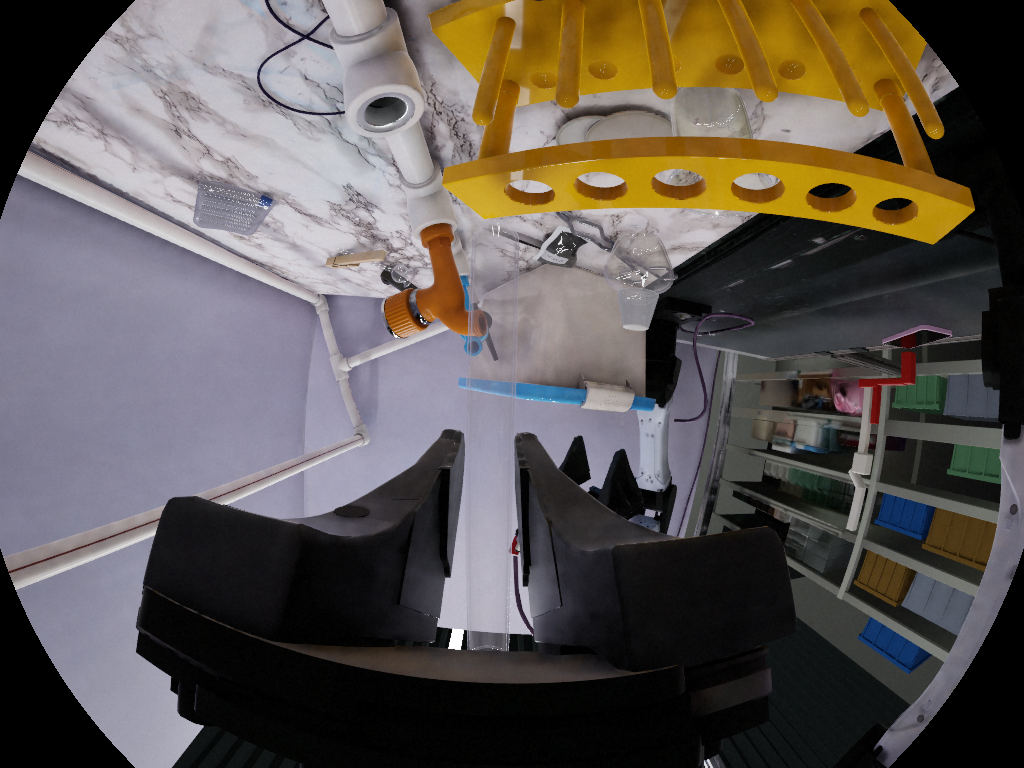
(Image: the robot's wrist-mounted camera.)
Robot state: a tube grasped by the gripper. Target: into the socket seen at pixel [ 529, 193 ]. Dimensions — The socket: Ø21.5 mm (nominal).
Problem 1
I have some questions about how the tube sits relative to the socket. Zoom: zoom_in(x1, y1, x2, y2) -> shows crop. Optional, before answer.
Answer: zoom_in(340, 80, 620, 360)
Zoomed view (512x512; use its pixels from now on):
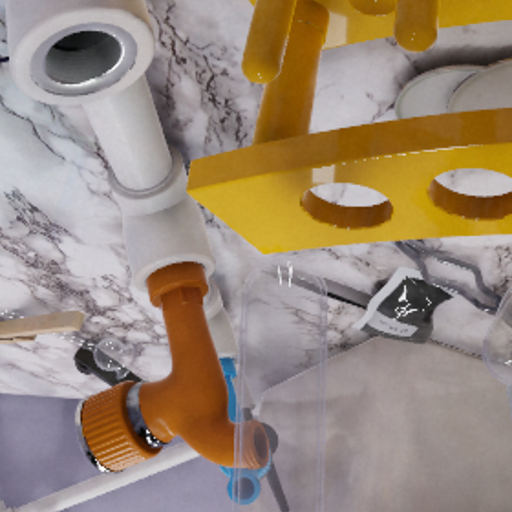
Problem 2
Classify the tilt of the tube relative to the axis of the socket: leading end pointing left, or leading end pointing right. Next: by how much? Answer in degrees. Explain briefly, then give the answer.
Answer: Leading end at (286, 259)
50 mm back along its center line: (278, 470)
If it were straight, that would be at (257, 469)
The difference has a component of 21.4 px right
At about 4.61 px/mm, that's 21.4 / 4.61 = 4.6 mm
Its rear end leans asin(4.6 / 50) = 5° that way, so its leading end points left
So: Left, 5°
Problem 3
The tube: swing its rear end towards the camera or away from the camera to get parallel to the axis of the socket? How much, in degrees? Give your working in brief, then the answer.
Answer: If it were straight, the tube would be seen about 65° from end-on
It's seen about 64° from end-on
Its rear end leans 65 - 64 = 1° towards the camera, so its leading end points away from the camera
So: Away, 1°
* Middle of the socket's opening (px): (347, 207)
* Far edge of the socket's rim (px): (342, 228)
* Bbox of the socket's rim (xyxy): [301, 183, 392, 229]
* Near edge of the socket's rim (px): (352, 184)
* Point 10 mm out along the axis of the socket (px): (342, 242)
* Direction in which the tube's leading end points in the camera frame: [0.02, -1.00, 0.01]
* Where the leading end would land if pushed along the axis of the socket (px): (295, 200)
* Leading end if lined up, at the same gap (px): (339, 267)
